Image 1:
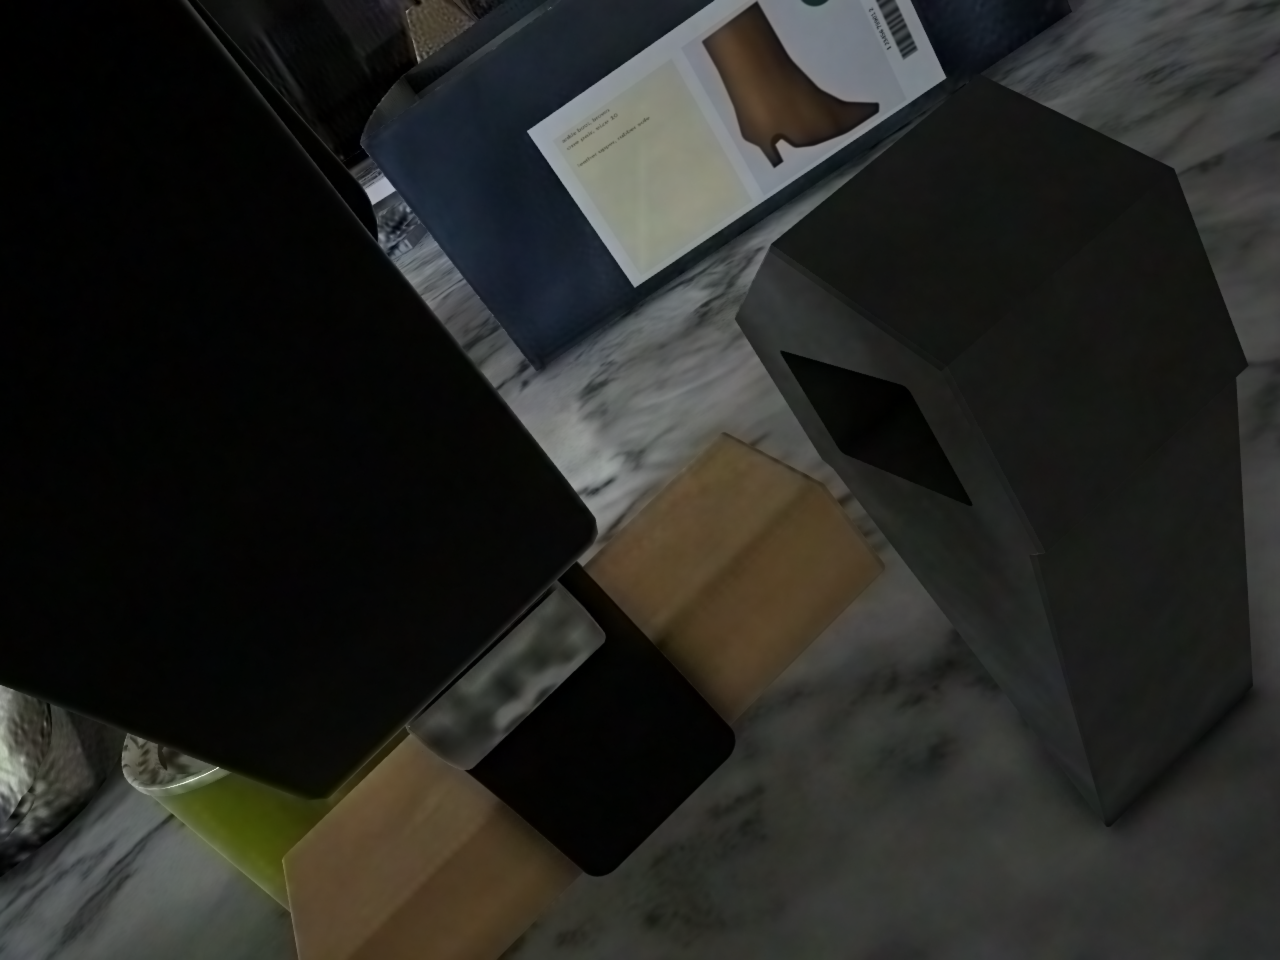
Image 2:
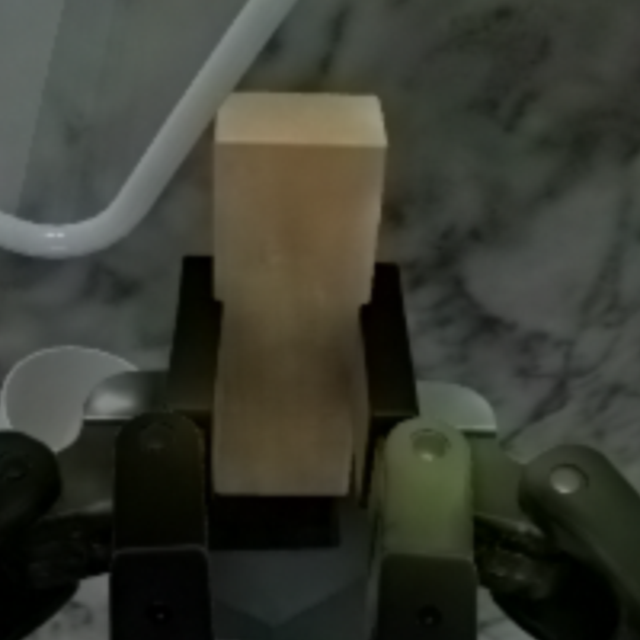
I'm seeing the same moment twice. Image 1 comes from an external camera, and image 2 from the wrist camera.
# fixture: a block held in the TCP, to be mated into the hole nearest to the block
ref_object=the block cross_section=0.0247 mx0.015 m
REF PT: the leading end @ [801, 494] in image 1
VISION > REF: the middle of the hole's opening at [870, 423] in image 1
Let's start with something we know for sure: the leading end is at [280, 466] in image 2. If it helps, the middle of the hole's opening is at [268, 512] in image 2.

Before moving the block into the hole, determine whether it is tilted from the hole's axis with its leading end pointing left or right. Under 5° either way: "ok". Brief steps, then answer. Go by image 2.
Leading end at [280, 466]
50 mm back along its center line: [292, 256]
If it were straight, that would be at [287, 272]
The difference has a component of 4.1 px right
At about 6.34 px/mm, that's 4.1 / 6.34 = 0.6 mm
Its back end leans asin(0.6 / 50) = 1° that way, so its leading end points left
Answer: ok
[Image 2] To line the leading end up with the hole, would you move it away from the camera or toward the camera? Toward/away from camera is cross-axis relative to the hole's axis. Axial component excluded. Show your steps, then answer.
Image 2: leading end at [280, 466], hole at [268, 512]
Image 1: leading end at [801, 494], hole at [870, 423]
Let g be the gap along the axis, d the offset away from image 2's camera, and s the offset to the right in image 2
s ≈ 2.2 mm
In image 2 it looks 8.7 mm out along the axis: 0.57 g + 0.82 d - 0.01 s = 8.7
In image 1 it looks 11.7 mm out along the axis: 0.94 g + 0.19 d + 0.27 s = 11.7
Solving: g = 11.2 mm, d = 2.8 mm
Answer: toward
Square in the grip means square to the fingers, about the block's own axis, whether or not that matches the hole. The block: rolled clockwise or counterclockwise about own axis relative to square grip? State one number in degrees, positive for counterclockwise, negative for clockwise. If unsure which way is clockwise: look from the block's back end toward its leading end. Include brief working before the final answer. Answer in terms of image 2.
Across its leading end, its midline runs from [216, 466] to [345, 467]
Square in the fingers, that would run from [216, 465] to [345, 468]
So it's rolled about 1° counterclockwise
Answer: 1
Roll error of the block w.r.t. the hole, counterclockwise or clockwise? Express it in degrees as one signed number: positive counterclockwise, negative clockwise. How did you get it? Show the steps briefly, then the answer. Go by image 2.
Across its leading end, its midline runs from [216, 466] to [345, 467]
Matched to the hole, that would run from [216, 467] to [345, 466]
So it's rolled about 1° clockwise
Answer: -1
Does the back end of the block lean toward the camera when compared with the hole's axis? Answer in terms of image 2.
no
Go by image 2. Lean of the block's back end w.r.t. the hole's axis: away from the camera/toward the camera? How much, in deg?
away, 5°
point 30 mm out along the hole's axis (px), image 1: [681, 587]
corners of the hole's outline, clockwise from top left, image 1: [778, 349], [907, 386], [975, 508], [841, 452]
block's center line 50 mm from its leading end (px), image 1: [500, 790]
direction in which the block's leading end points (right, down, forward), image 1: [0.72, -0.69, 0.10]
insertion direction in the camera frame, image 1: [0.76, -0.64, 0.15]
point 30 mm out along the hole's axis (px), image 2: [270, 414]
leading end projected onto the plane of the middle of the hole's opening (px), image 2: [279, 500]
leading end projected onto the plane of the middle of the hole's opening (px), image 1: [868, 436]
